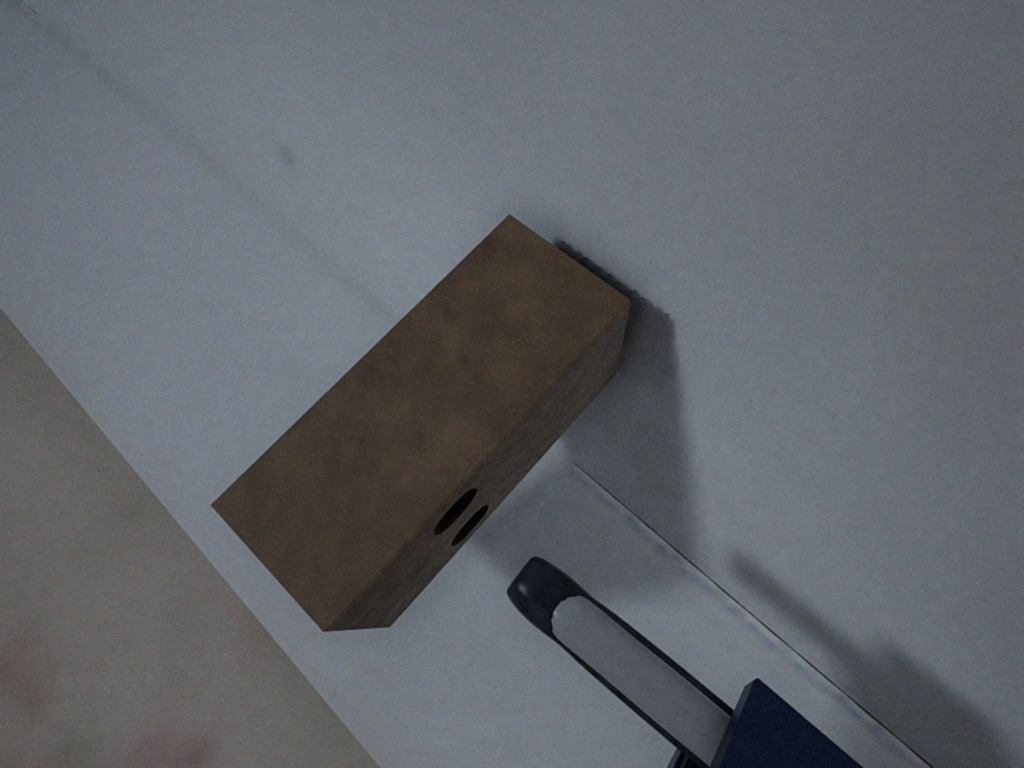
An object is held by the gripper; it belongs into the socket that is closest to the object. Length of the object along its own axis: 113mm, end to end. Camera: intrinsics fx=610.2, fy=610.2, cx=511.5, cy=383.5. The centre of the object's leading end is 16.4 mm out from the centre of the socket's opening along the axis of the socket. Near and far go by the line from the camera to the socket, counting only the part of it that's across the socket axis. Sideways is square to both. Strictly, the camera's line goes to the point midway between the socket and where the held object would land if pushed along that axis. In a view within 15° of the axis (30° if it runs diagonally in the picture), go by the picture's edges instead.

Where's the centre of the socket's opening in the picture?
(455, 511)
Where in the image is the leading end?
(519, 573)
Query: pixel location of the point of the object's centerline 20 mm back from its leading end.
(609, 648)
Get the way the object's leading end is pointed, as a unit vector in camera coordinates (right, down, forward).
[-0.78, -0.58, 0.25]
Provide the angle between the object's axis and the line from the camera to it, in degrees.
87
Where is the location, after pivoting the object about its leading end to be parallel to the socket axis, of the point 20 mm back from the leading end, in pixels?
(605, 654)
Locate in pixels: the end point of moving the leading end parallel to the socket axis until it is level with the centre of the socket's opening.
(455, 512)
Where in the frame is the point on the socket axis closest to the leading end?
(520, 572)
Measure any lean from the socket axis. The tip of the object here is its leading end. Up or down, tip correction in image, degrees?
Up 3°
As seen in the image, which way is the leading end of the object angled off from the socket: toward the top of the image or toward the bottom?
bottom
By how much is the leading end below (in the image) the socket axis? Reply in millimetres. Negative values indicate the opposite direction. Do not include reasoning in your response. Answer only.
0
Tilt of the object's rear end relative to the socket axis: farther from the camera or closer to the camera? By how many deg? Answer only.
2° farther
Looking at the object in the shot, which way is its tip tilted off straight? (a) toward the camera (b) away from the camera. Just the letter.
a
